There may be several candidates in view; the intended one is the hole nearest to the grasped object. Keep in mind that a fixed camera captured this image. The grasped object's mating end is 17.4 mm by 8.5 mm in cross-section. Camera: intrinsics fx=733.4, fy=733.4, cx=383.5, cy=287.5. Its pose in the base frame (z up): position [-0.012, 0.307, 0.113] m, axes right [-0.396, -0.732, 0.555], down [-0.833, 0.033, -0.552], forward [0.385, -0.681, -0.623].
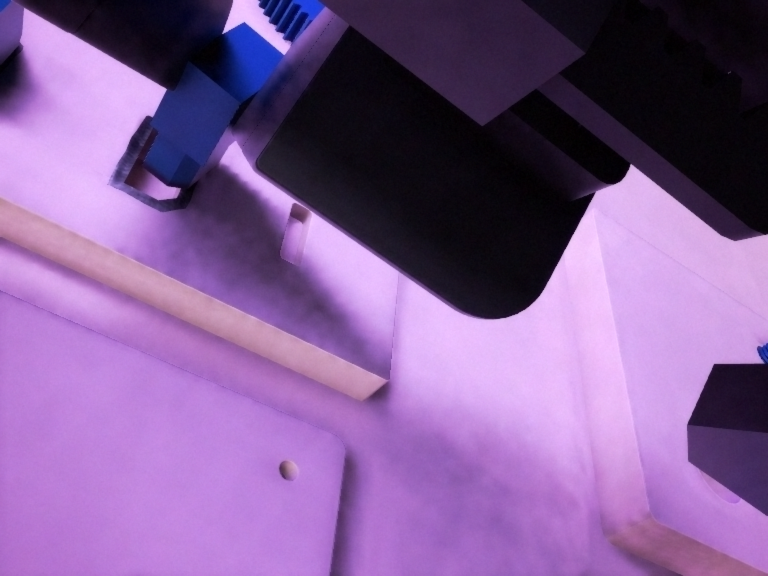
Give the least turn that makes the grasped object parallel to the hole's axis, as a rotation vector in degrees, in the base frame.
[0, -1, 0]

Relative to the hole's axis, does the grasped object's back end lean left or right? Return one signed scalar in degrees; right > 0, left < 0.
-1

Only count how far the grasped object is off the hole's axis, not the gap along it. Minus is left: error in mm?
3.1 mm

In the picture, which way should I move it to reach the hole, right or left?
left

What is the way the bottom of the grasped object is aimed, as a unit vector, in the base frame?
[-0.01, 0.00, -1.00]

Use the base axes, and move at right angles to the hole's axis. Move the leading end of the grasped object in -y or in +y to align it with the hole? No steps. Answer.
+y

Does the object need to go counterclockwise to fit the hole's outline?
Yes

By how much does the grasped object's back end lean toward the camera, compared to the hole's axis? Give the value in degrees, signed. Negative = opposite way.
0

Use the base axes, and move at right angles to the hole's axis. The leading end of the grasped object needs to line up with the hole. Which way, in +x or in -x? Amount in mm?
+x, 0.9 mm

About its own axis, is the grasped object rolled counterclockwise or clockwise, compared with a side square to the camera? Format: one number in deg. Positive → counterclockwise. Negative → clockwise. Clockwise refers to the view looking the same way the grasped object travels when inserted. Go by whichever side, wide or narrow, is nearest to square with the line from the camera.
-14

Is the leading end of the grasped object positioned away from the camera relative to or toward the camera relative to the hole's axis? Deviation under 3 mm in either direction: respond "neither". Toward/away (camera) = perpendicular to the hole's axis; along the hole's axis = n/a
neither

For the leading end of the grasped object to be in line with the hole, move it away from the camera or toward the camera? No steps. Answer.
toward
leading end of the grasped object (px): [185, 161]
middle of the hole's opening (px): [163, 165]
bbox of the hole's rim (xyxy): [125, 127, 194, 199]
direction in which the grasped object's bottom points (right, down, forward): [-0.55, 0.56, 0.62]
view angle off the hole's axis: 49 deg
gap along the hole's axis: 2.6 mm
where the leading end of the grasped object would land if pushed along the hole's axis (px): [180, 170]
